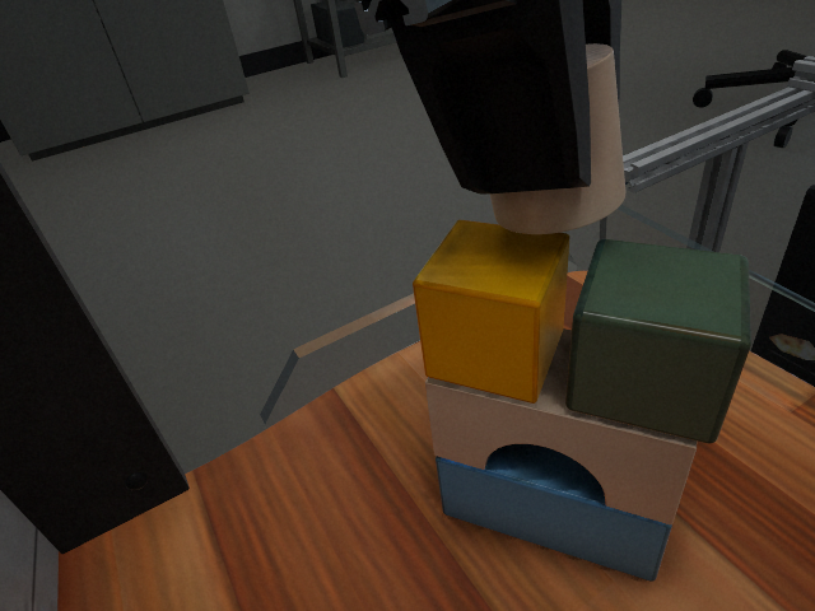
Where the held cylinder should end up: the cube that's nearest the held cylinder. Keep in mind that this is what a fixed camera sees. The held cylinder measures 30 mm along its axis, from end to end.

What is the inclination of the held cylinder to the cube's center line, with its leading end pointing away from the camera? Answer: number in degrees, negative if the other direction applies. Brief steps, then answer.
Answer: If it were straight, the held cylinder would be seen about 62° from end-on
It's seen about 65° from end-on
Its top leans 65 - 62 = 3° farther from the camera, so its leading end points closer to the camera
Answer: -3
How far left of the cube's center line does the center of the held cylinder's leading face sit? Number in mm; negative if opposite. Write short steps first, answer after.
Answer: Leading end at [558, 204], cube at [493, 255]
Gap along the axis ≈ 6.4 mm
Pushed straight on, it lands at [556, 228]
Its miss has a component of 63.0 px right
Scale that way ≈ 4.5 px/mm
Offset = 63.0 / 4.5 = 14.0 mm
Answer: -14.0
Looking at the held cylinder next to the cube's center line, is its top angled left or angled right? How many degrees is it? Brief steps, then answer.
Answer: Leading end at [558, 204]
10 mm back along its center line: [551, 162]
If it were straight, that would be at [560, 162]
The difference has a component of 8.6 px left
At about 4.8 px/mm, that's 8.6 / 4.8 = 1.8 mm
Its top leans asin(1.8 / 10) = 10° that way, so its leading end points right
Answer: Left, 10°
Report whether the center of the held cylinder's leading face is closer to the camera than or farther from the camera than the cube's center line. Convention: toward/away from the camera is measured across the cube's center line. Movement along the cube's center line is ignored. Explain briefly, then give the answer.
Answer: Leading end at [558, 204], cube at [493, 255]
Gap along the axis ≈ 6.4 mm
Pushed straight on, it lands at [556, 228]
Its miss has a component of 25.9 px farther from the camera
Scale that way ≈ 2.33 px/mm
Offset = 25.9 / 2.33 = 11.1 mm
Answer: Farther
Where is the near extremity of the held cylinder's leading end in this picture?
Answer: [560, 233]
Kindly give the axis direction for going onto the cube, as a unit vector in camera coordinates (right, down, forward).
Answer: [0.12, 0.79, 0.61]
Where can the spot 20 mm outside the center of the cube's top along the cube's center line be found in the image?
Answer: [491, 171]
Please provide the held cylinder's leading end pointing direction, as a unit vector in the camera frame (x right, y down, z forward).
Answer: [0.28, 0.81, 0.51]
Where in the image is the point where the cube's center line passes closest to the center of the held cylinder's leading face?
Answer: [492, 230]
